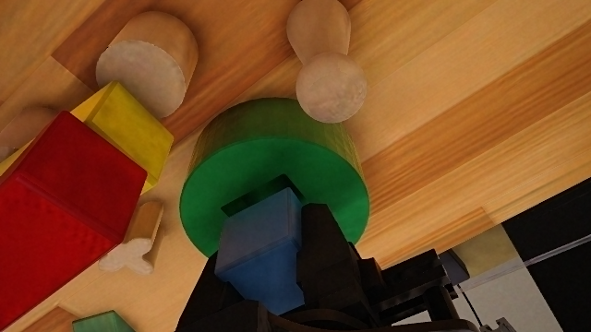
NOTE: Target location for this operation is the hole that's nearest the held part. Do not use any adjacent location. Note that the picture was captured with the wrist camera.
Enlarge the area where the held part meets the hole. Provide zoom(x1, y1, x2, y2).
zoom(140, 102, 370, 332)
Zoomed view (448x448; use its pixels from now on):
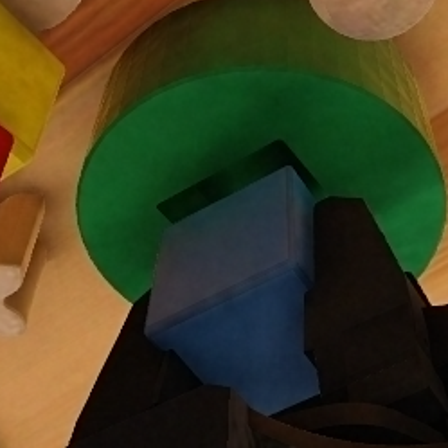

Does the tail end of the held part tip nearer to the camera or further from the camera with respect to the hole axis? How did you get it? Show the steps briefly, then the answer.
If it were straight, the held part would be seen about 44° from end-on
It's seen about 38° from end-on
Its tail end leans 44 - 38 = 6° nearer to the camera, so its leading end points further from the camera
Answer: nearer

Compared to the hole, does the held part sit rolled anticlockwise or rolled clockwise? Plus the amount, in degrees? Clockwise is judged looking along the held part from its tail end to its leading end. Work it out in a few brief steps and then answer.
Across its leading end, its midline runs from [204, 281] to [331, 219]
Matched to the hole, that would run from [206, 284] to [329, 216]
So it's rolled about 3° clockwise
Answer: 3° clockwise

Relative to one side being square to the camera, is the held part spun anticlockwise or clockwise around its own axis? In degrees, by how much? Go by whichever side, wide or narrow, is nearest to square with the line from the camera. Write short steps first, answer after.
Across its leading end, its midline runs from [204, 281] to [331, 219]
Square to the camera, that would run from [192, 251] to [340, 250]
So it's rolled about 31° anticlockwise
Answer: 31° anticlockwise

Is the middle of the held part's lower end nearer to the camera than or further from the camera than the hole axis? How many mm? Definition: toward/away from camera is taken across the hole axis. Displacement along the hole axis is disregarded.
5.9 mm nearer

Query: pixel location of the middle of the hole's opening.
[263, 223]

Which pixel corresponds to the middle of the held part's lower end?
[266, 251]

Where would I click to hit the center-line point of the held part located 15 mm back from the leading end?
[266, 303]

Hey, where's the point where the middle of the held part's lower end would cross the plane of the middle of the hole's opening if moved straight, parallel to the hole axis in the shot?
[267, 202]
